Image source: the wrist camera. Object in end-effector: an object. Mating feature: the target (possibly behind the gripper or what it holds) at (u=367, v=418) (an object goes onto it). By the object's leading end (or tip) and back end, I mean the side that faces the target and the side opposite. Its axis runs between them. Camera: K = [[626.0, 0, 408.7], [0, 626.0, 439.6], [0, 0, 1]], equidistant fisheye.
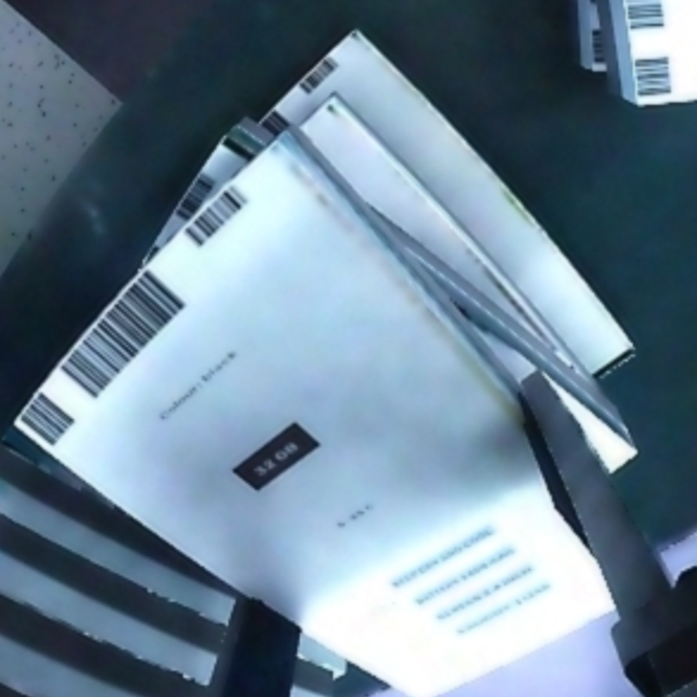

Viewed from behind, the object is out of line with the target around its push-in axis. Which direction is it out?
Clockwise
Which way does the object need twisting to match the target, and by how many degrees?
Counterclockwise, 11°
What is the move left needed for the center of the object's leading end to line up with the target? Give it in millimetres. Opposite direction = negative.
0.9
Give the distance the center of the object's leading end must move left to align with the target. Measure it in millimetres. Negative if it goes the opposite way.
0.9
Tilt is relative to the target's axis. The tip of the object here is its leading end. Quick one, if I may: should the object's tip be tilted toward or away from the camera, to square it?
Toward
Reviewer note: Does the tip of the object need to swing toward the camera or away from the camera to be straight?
The tip needs to swing 3° toward the camera.
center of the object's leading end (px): x=370, y=459
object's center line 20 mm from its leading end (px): x=371, y=510
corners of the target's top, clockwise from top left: x=225, y=132, x=639, y=452, x=454, y=589, x=74, y=384
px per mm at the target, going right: 3.5
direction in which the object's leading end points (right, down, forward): [-0.06, -0.59, 0.80]
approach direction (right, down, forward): [-0.05, -0.64, 0.77]
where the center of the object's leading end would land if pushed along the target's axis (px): x=370, y=418
